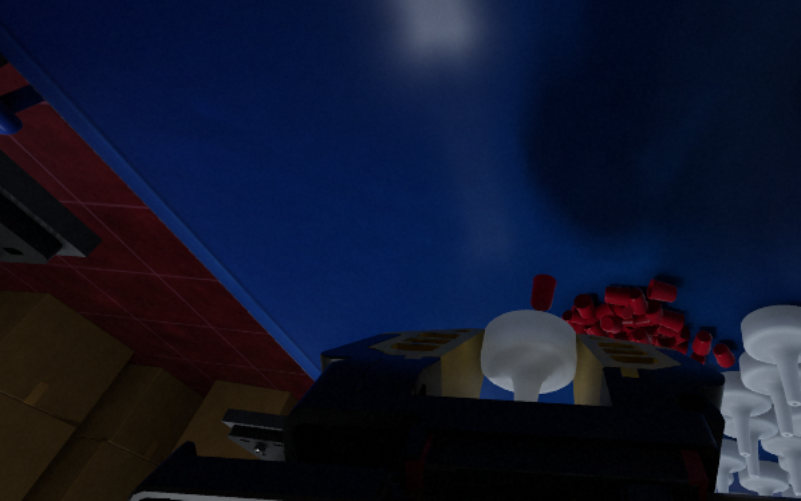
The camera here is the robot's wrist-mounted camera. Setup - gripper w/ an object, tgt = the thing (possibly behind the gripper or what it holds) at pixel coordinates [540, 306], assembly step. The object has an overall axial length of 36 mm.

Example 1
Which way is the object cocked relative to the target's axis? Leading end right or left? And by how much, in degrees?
left, 5 deg
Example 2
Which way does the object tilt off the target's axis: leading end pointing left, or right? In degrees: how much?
left, 5 deg
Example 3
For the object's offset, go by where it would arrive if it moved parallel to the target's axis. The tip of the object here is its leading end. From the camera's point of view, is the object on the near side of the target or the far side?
The far side.
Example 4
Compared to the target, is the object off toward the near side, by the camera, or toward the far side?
Toward the far side, 9.6 mm.
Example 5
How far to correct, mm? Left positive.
-1.3 mm
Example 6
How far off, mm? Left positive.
1.3 mm
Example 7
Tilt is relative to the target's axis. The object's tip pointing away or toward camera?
away
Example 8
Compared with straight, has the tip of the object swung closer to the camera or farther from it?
farther
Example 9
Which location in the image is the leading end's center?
(530, 340)
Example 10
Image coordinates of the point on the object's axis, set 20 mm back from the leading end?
(526, 394)
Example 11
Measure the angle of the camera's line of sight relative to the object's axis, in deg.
54 deg
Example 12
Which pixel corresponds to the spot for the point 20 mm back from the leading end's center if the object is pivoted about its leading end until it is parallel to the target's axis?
(520, 397)
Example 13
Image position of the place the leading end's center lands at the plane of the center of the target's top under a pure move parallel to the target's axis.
(534, 320)
